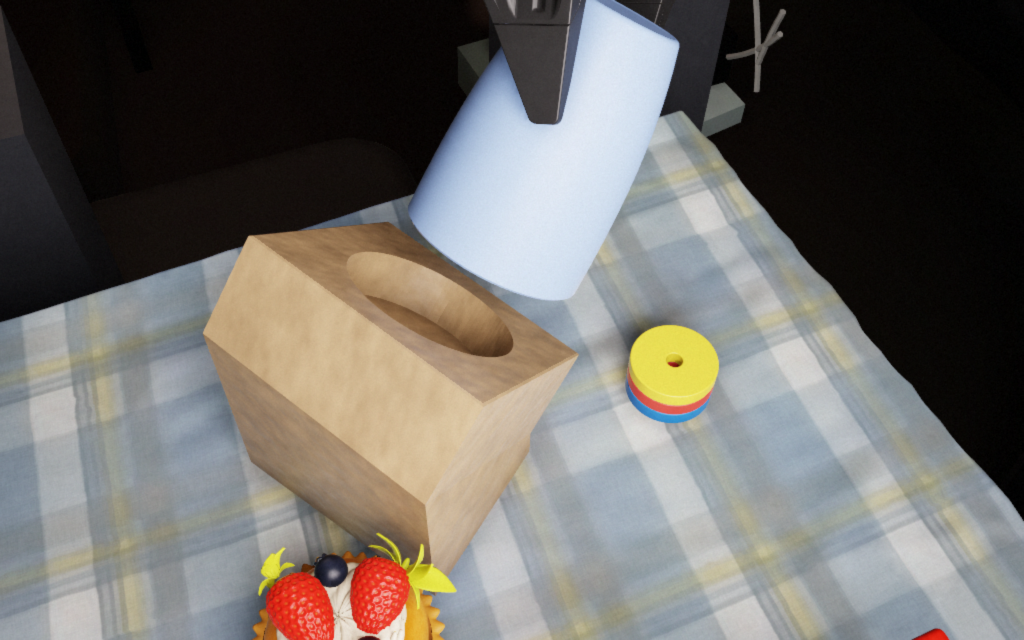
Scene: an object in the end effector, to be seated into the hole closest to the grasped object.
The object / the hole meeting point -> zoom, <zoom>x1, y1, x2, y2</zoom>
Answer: <zoom>190, 0, 790, 600</zoom>
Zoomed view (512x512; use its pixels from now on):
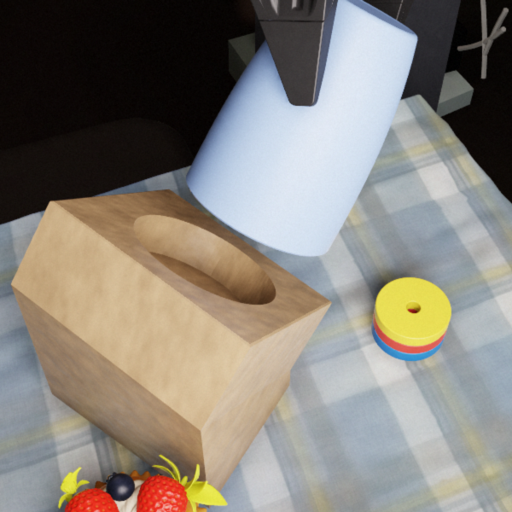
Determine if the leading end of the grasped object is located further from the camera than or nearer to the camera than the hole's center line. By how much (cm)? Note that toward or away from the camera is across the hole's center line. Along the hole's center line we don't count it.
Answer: 0.19 cm further
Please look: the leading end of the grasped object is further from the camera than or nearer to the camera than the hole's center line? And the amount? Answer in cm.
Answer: 0.19 cm further
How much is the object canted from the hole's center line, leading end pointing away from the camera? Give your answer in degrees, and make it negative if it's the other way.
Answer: 3
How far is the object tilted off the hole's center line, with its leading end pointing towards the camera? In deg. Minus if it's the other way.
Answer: -3
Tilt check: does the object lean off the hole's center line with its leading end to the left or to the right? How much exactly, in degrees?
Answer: 1 degree right
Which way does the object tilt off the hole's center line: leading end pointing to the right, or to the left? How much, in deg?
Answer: 1 degree right
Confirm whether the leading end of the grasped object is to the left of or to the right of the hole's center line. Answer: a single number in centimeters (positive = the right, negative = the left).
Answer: 1.10
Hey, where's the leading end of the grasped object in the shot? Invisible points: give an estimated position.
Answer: (258, 212)
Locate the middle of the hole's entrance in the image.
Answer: (206, 258)
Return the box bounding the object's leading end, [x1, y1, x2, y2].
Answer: [185, 169, 328, 258]
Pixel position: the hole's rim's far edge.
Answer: (219, 237)
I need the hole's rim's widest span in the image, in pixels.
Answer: 159
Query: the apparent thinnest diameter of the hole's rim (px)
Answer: 54
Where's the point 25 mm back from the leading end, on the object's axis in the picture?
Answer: (282, 167)
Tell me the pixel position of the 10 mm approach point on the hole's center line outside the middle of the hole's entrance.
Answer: (215, 240)
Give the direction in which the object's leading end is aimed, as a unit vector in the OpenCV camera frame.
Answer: [-0.46, 0.81, 0.37]
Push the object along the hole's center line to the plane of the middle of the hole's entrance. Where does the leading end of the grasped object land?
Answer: (226, 267)
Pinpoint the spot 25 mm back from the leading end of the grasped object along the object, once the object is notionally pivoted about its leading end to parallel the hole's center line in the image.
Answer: (283, 167)
